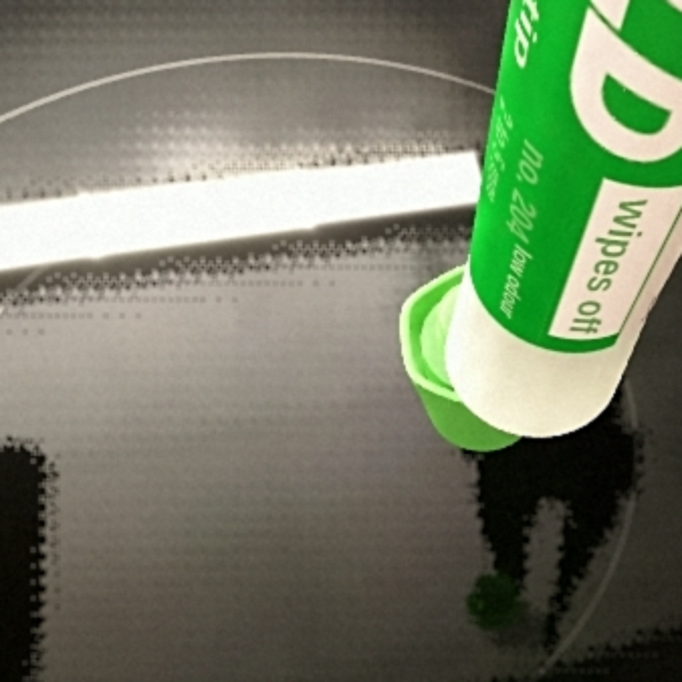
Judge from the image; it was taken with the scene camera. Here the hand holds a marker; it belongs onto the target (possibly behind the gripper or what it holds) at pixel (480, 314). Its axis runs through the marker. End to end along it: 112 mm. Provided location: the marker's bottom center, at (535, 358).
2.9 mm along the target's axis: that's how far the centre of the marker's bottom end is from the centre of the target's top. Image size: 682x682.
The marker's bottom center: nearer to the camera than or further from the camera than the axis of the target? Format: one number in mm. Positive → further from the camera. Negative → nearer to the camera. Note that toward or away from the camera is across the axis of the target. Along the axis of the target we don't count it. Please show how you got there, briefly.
Bottom at (535, 358), target at (480, 314)
Gap along the axis ≈ 2.9 mm
Pushed straight on, it lands at (534, 368)
Its miss has a component of 52.6 px nearer to the camera
Scale that way ≈ 7.93 px/mm
Offset = 52.6 / 7.93 = 6.6 mm
Answer: -6.6
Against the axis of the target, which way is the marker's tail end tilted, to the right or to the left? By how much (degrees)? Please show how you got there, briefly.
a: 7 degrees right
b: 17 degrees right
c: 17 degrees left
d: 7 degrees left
Bottom at (535, 358)
30 mm back along its center line: (590, 198)
If it were straight, that would be at (548, 211)
The difference has a component of 42.7 px to the right
At about 12.57 px/mm, that's 42.7 / 12.57 = 3.4 mm
Its tail end leans asin(3.4 / 30) = 7° that way, so its bottom points to the left
Answer: a
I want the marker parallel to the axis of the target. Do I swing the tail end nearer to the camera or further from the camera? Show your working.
Bottom at (535, 358)
30 mm back along its center line: (590, 198)
If it were straight, that would be at (548, 211)
The difference has a component of 17.4 px further from the camera
At about 10.5 px/mm, that's 17.4 / 10.5 = 1.7 mm
Its tail end leans asin(1.7 / 30) = 3° that way, so its bottom points nearer to the camera
Answer: Nearer
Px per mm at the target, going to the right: 9.1
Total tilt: 7 degrees
